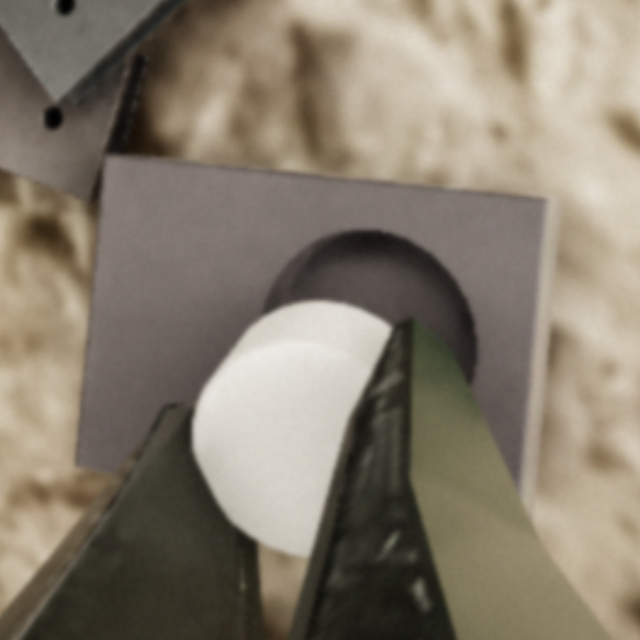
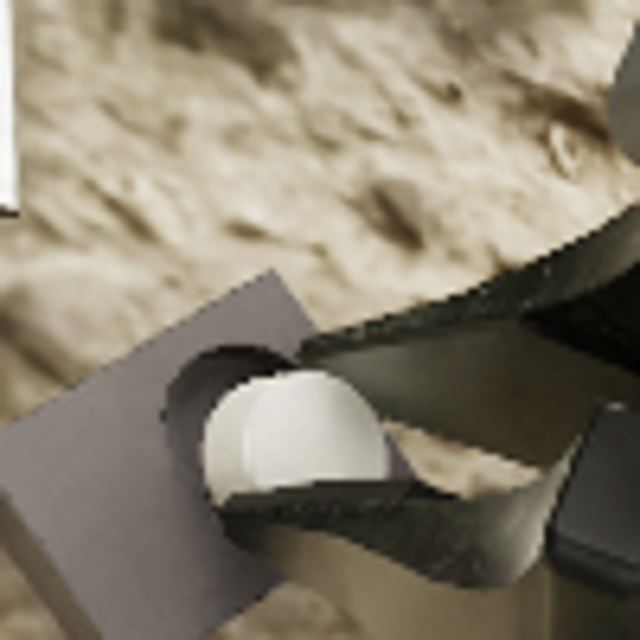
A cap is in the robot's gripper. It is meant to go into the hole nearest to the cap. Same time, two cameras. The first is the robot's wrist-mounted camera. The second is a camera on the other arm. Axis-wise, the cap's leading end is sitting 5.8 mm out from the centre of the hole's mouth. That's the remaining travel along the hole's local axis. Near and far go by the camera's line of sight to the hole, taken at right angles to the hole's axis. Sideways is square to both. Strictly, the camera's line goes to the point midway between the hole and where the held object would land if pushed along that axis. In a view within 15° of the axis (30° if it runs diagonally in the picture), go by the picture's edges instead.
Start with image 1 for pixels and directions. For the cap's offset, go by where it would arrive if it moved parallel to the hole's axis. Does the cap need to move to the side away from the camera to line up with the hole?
No

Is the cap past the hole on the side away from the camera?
Yes

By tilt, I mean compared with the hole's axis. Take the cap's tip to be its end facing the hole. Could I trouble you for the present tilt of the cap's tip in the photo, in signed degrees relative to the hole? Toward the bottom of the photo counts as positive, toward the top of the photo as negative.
-15°

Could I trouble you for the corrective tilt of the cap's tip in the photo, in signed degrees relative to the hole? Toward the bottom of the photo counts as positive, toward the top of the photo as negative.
+15°

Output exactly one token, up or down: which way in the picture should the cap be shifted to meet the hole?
up
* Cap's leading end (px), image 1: (328, 399)
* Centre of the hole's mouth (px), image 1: (364, 342)
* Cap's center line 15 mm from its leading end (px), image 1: (302, 455)
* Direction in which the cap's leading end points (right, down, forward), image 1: [0.22, -0.21, 0.95]
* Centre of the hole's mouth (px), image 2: (249, 427)
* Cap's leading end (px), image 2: (272, 461)
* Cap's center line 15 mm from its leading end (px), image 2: (319, 455)
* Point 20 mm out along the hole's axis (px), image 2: (286, 399)
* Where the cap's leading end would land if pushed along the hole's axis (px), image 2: (261, 468)
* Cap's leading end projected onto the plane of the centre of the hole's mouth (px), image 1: (341, 391)
